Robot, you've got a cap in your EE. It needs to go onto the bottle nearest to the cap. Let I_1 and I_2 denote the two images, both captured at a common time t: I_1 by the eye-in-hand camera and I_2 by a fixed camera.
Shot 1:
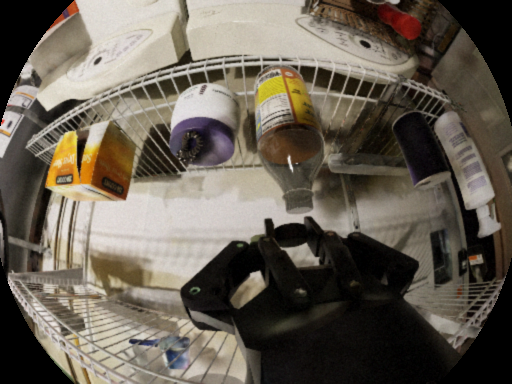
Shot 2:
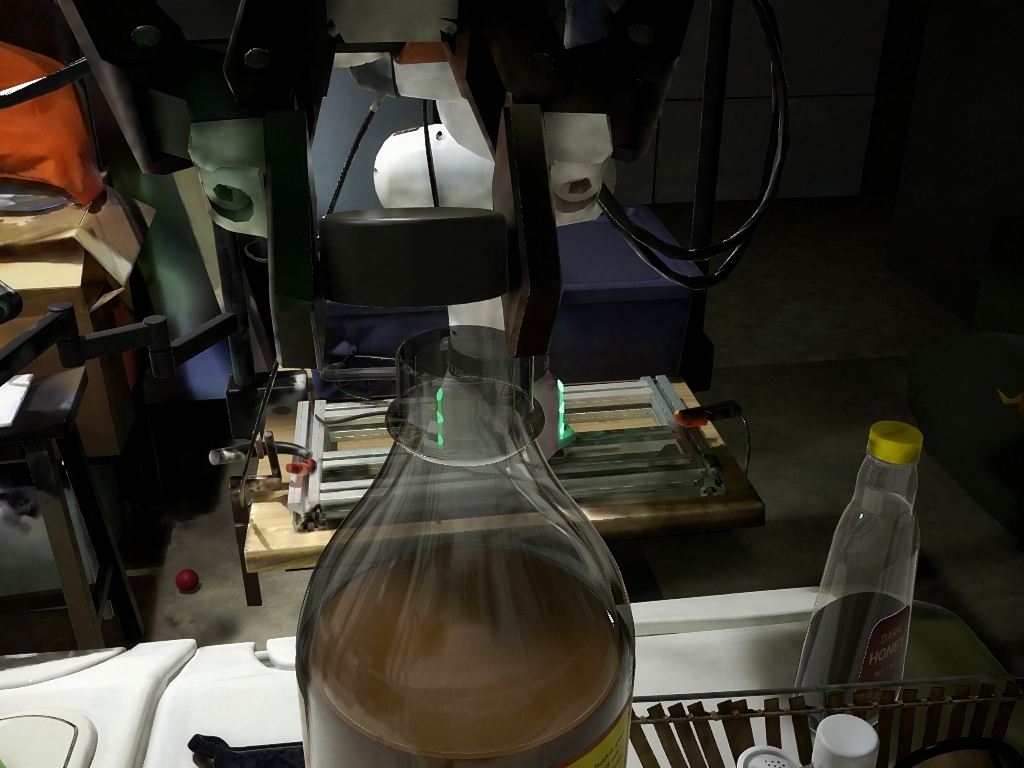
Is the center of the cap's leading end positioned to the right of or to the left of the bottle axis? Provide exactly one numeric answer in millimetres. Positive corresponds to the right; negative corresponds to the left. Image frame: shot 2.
-8
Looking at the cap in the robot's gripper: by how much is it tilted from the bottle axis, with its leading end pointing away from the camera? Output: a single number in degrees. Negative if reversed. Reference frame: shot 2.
-12
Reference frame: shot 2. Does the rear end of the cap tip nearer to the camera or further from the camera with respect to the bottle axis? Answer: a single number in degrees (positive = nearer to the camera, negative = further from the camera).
-12
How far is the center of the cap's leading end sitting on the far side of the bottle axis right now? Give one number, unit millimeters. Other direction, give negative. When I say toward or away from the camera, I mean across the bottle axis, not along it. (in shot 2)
-9
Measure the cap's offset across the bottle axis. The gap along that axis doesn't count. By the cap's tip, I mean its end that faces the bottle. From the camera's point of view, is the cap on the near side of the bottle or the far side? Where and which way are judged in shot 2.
The near side.
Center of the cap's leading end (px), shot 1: [289, 229]
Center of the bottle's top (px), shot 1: [299, 211]
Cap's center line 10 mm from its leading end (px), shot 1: [291, 240]
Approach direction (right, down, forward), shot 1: [-0.02, -0.93, 0.37]
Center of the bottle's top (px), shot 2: [463, 349]
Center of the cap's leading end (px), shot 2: [416, 292]
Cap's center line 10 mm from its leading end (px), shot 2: [413, 230]
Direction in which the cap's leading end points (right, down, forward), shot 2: [0.02, 0.97, 0.24]
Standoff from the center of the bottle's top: 14 mm
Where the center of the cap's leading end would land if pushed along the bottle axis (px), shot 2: [419, 373]
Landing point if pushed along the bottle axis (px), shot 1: [288, 214]
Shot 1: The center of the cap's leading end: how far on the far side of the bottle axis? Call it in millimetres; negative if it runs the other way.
7
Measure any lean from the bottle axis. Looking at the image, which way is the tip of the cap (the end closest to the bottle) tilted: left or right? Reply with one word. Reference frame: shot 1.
left
